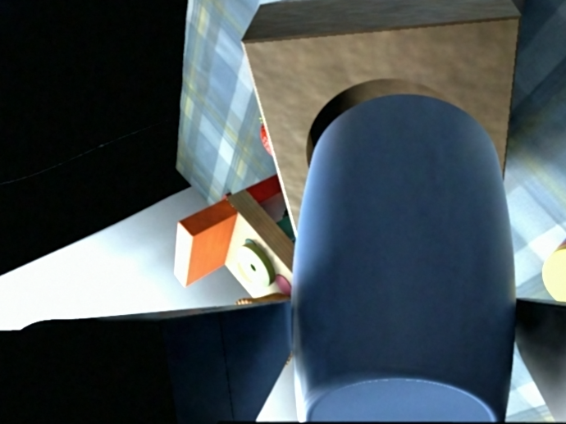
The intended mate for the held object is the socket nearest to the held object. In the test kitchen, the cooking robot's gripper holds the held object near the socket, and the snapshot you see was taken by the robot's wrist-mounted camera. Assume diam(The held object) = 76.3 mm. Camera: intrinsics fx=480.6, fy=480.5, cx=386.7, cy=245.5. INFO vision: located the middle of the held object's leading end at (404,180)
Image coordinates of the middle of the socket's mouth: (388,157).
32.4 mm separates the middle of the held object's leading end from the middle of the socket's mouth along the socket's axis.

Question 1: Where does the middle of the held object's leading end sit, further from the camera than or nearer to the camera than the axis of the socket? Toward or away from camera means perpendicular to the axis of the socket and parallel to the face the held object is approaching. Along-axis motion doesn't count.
nearer
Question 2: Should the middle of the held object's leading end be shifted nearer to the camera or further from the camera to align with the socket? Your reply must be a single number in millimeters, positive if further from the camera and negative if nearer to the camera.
9
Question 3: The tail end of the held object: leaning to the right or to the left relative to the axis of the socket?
left
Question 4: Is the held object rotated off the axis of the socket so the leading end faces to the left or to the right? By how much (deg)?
3.4 degrees right
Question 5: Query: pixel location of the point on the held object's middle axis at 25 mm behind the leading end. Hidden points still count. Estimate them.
(403,220)
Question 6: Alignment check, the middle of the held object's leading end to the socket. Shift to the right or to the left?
left
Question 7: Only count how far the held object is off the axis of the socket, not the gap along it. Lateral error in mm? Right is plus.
6 mm
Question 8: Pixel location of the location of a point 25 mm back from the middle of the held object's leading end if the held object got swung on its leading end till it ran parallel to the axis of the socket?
(407,219)
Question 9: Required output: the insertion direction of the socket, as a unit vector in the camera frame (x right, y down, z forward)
[-0.02, -0.68, 0.73]
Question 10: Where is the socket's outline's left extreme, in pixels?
(307,163)
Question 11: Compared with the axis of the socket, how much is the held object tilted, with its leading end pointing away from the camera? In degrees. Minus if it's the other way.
-0.2
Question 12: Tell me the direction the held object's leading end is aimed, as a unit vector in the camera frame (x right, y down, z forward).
[0.03, -0.69, 0.73]
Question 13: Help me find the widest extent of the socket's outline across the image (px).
164
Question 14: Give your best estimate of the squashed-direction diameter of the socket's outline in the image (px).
141
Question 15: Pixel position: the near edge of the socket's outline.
(382,78)
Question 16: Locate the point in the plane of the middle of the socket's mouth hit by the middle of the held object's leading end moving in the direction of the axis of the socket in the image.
(400,139)
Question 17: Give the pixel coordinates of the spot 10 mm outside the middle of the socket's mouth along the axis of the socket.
(389,169)
